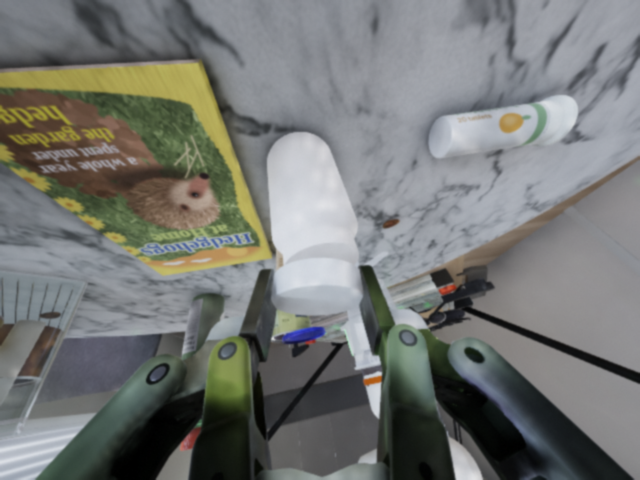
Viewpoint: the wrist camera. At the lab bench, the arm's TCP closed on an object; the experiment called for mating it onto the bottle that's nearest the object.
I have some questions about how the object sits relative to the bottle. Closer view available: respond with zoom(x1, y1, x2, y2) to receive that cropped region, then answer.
zoom(220, 190, 390, 360)
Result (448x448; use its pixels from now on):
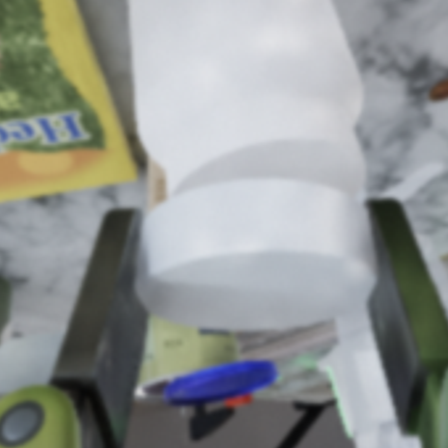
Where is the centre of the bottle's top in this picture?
(269, 196)
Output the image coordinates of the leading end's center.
(256, 235)
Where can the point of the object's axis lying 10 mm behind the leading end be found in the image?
(258, 283)
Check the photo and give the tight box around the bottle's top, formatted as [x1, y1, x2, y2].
[168, 138, 367, 240]
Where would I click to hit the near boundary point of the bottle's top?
(260, 142)
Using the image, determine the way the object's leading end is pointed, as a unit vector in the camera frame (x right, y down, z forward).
[-0.05, -0.82, 0.57]
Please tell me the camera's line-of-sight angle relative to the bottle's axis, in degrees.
62
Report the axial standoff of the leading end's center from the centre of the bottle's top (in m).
0.0061
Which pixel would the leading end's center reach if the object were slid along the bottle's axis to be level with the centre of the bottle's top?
(251, 209)
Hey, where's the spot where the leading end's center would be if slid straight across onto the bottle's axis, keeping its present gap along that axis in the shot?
(275, 223)
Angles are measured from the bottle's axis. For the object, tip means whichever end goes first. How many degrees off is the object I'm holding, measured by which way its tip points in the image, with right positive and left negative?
8°
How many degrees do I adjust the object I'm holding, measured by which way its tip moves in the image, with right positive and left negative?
-8°
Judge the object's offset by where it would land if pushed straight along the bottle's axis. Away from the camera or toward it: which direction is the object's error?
Away from the camera.
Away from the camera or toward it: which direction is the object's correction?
Toward the camera.
